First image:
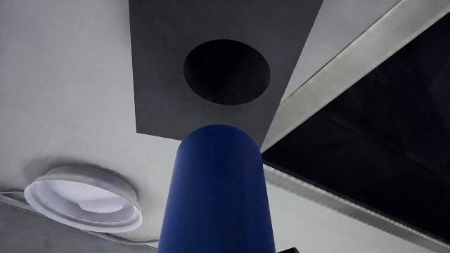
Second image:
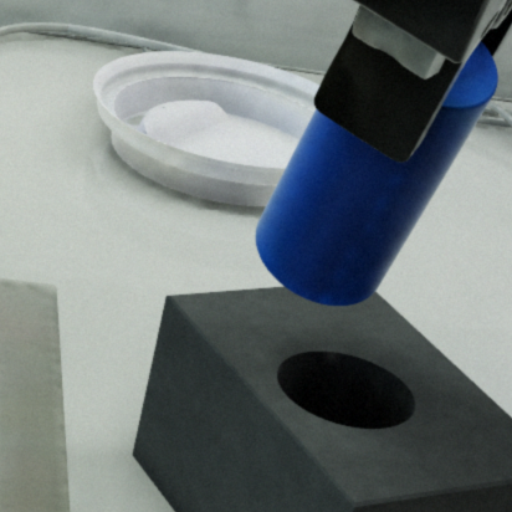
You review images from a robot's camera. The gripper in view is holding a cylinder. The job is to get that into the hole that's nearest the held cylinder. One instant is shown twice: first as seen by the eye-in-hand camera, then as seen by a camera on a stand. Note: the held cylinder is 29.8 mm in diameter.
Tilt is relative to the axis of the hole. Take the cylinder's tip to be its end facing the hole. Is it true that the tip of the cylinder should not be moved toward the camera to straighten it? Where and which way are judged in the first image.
No

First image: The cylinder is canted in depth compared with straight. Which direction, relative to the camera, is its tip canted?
Away from the camera

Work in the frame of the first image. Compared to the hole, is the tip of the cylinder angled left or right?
Left.

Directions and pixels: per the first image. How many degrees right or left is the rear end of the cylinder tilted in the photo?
3.7° right.

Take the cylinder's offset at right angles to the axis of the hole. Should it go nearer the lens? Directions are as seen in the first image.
Yes
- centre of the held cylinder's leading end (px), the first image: x=218, y=160
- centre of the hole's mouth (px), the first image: x=226, y=75
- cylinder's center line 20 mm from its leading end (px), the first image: x=217, y=200
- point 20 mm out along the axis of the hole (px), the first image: x=220, y=119
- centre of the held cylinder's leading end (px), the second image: x=318, y=253
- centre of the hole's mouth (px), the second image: x=346, y=388
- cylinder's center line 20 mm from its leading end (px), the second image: x=352, y=193
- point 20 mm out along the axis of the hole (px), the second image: x=367, y=308
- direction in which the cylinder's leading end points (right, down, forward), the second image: [-0.29, 0.67, 0.68]
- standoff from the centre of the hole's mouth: 24 mm
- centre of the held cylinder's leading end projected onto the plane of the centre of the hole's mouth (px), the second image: x=295, y=346
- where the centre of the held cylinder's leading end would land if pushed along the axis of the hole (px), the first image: x=225, y=109
